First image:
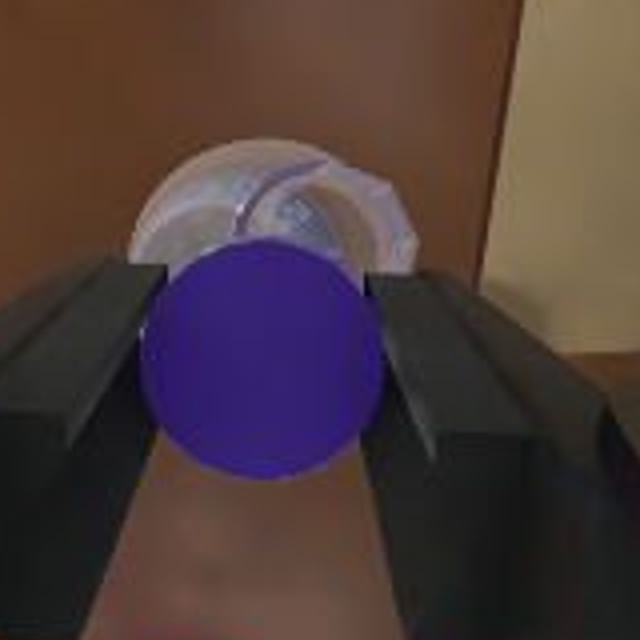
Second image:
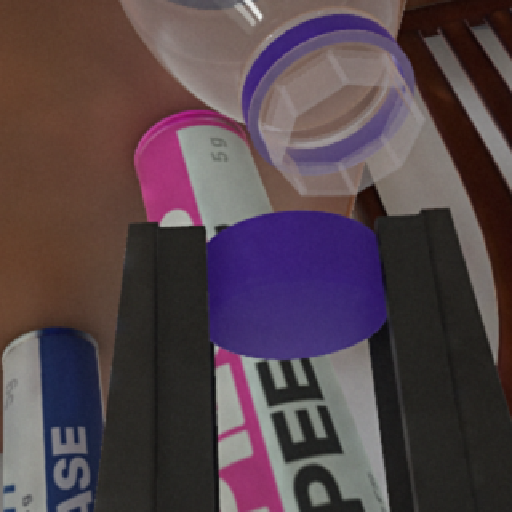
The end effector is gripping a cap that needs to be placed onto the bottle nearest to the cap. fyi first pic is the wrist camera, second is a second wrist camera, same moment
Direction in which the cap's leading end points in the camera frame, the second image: [-0.07, -0.83, 0.55]
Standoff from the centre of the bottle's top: 10 mm
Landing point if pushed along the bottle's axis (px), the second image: (274, 221)
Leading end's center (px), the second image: (289, 263)

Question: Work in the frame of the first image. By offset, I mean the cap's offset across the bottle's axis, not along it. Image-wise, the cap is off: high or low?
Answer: Low

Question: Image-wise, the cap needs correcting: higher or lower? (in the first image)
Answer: Higher
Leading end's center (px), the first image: (263, 350)
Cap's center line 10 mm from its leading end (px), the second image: (294, 314)
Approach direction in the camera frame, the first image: [-0.19, -0.05, 0.98]
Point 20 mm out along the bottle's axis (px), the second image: (395, 225)

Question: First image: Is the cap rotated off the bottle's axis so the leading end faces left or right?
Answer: Right

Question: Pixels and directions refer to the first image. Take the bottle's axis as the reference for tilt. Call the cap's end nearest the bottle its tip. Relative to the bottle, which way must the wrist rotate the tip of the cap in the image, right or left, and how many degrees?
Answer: Left, 12 degrees
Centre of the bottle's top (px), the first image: (338, 248)

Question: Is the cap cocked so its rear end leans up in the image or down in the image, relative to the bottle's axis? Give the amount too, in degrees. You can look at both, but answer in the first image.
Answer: Down, 8 degrees

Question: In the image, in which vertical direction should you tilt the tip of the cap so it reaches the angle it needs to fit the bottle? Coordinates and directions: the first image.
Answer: Down
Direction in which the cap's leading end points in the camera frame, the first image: [0.02, -0.18, 0.98]
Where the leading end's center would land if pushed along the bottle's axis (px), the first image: (251, 347)
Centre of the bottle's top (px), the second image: (350, 141)
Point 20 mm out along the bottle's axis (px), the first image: (380, 234)
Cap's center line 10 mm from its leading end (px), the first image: (261, 363)
